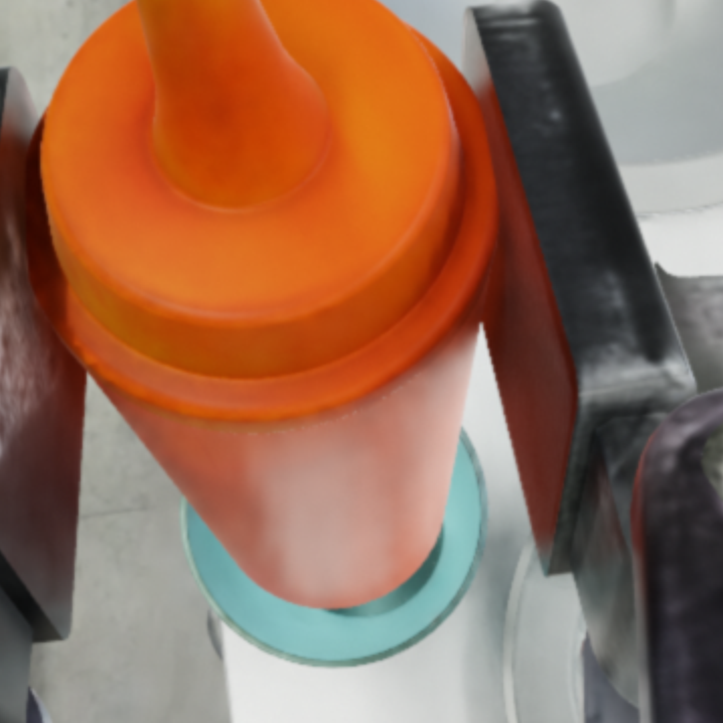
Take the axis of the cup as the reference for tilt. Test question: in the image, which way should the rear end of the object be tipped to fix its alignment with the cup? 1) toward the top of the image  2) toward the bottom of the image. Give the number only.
2
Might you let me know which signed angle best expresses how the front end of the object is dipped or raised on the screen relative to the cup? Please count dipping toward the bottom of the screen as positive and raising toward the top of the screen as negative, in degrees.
+11°
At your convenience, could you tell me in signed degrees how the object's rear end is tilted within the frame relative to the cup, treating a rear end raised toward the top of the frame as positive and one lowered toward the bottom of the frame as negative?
+11°
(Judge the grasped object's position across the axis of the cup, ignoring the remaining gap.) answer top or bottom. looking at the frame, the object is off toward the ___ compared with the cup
top
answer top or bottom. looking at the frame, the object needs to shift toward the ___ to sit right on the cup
bottom
